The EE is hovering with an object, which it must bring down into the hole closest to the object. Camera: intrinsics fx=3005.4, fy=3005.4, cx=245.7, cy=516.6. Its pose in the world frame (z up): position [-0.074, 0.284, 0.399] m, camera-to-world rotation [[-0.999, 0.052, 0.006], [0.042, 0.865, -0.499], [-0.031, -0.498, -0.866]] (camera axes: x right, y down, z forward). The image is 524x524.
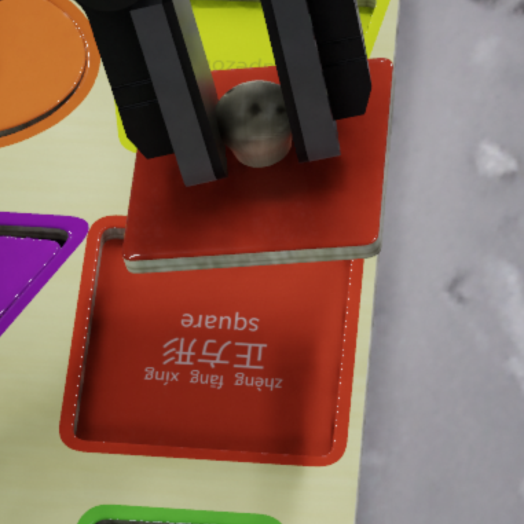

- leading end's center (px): (263, 171)
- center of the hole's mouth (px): (214, 338)
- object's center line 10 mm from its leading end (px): (251, 128)
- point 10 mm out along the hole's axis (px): (212, 305)
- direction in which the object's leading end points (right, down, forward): [0.19, 0.60, 0.78]
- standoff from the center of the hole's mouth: 36.6 mm
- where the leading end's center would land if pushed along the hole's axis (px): (268, 297)

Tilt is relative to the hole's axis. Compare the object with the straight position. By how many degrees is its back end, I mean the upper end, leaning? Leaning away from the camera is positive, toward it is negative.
+8°

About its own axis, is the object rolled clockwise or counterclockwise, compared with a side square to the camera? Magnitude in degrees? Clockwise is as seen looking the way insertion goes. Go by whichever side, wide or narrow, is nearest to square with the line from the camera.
16° clockwise

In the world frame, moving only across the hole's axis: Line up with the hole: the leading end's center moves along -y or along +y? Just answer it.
+y

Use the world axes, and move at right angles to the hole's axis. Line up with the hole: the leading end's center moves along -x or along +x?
+x

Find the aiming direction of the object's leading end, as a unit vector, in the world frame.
[-0.16, 0.14, -0.98]

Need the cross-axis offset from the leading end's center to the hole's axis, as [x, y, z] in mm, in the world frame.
[9.7, 7.7, 0.0]

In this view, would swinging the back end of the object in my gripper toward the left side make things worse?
Yes

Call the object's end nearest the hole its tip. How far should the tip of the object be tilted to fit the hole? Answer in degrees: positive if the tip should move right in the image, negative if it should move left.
-9°

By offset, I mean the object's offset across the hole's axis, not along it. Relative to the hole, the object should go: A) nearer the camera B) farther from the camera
A

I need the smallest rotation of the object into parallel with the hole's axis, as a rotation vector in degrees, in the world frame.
[-8, -9, 0]
